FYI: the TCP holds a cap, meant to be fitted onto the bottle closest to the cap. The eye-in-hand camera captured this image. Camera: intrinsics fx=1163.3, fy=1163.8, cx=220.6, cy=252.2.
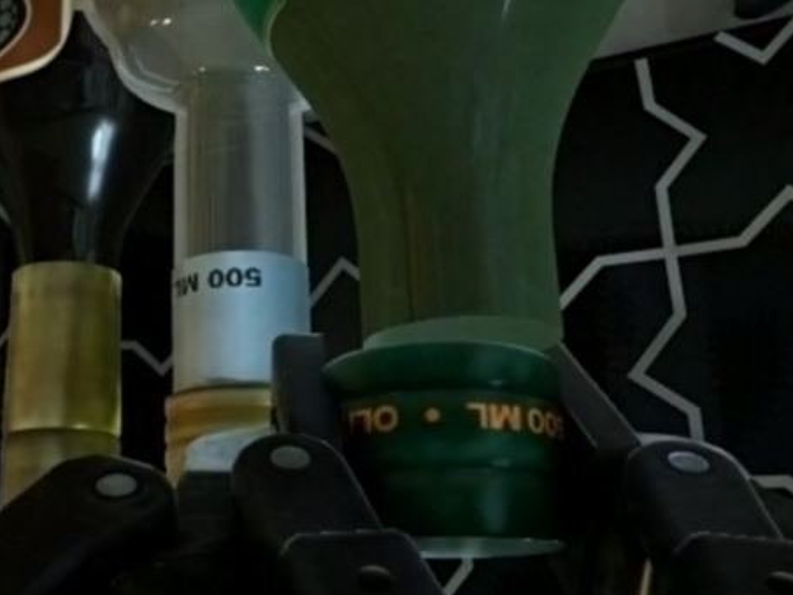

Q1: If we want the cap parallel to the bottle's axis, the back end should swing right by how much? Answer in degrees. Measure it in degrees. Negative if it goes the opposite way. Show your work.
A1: Leading end at [436, 367]
20 mm back along its center line: [444, 523]
If it were straight, that would be at [447, 523]
The difference has a component of 2.9 px left
At about 8.08 px/mm, that's 2.9 / 8.08 = 0.4 mm
Its back end leans asin(0.4 / 20) = 1° that way, so its leading end points right
Answer: +1

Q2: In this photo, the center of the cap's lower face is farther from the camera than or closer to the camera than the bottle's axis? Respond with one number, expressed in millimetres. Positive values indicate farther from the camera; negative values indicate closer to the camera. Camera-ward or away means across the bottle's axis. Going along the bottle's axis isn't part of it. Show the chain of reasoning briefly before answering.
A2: Leading end at [436, 367], bottle at [461, 342]
Gap along the axis ≈ 2.2 mm
Pushed straight on, it lands at [435, 351]
Its miss has a component of 7.9 px farther from the camera
Scale that way ≈ 1.82 px/mm
Offset = 7.9 / 1.82 = 4.3 mm
Answer: +4.3

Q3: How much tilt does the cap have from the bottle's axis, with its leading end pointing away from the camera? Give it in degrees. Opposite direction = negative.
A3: +1

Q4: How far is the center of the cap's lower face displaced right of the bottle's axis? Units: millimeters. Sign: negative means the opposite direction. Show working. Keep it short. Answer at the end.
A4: Leading end at [436, 367], bottle at [461, 342]
Gap along the axis ≈ 2.2 mm
Pushed straight on, it lands at [435, 351]
Its miss has a component of 27.0 px left
Scale that way ≈ 7.83 px/mm
Offset = 27.0 / 7.83 = 3.4 mm
Answer: -3.4
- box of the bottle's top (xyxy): [362, 315, 564, 364]
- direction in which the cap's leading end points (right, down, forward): [0.01, -0.95, 0.33]
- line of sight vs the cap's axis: 77 degrees
